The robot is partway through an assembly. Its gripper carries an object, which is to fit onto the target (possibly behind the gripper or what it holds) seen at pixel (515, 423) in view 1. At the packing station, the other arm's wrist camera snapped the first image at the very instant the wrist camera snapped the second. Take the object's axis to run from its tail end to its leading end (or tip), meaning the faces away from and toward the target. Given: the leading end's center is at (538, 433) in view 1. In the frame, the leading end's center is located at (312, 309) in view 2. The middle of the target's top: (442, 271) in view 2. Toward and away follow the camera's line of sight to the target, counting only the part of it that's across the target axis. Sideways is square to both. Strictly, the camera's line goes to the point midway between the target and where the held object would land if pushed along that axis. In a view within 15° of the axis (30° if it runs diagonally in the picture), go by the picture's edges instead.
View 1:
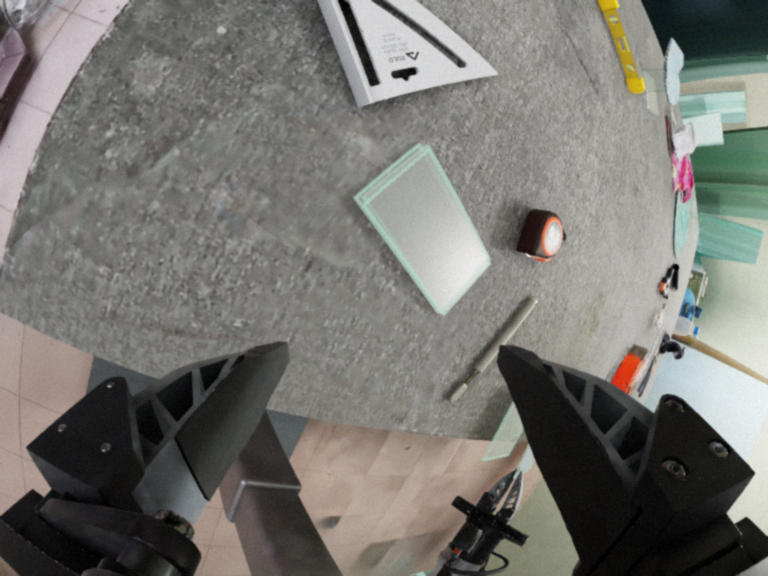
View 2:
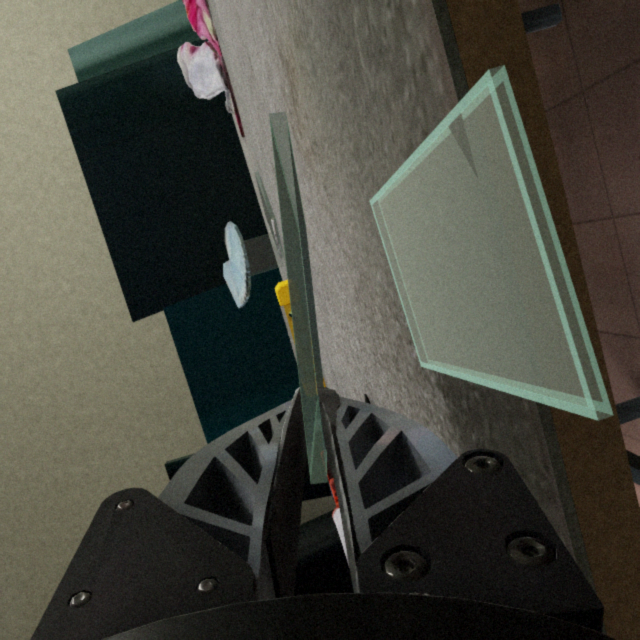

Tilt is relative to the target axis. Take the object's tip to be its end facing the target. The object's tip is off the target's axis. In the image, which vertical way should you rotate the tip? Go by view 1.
Up

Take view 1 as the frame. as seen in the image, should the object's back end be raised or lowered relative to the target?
it should be lowered.

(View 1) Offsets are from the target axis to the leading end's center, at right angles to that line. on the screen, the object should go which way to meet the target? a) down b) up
a

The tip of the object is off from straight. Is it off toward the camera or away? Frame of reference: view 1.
toward

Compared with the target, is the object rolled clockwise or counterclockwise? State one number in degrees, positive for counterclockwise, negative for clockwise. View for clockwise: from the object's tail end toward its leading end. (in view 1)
1.9
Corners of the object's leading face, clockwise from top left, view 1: (548, 393), (560, 389), (529, 467), (512, 479)
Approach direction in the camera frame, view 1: [-0.51, -0.25, 0.82]
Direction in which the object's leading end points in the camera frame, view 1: [-0.68, -0.21, 0.70]
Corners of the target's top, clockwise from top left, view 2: (492, 62), (598, 422), (420, 366), (369, 200)
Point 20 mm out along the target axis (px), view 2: (391, 287)
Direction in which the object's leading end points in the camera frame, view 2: [0.99, -0.11, 0.00]
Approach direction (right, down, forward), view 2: [0.95, -0.30, 0.09]
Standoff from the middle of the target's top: 0.0494 m
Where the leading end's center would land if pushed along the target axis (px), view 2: (436, 270)
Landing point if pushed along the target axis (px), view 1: (517, 420)

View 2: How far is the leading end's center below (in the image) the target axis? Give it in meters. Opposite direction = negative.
-0.0008

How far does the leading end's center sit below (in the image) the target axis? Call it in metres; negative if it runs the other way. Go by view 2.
-0.0008

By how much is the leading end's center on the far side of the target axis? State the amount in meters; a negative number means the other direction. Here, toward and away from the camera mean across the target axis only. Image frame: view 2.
0.0066

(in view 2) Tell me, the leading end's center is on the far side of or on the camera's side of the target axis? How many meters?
Far side, 0.0066 m
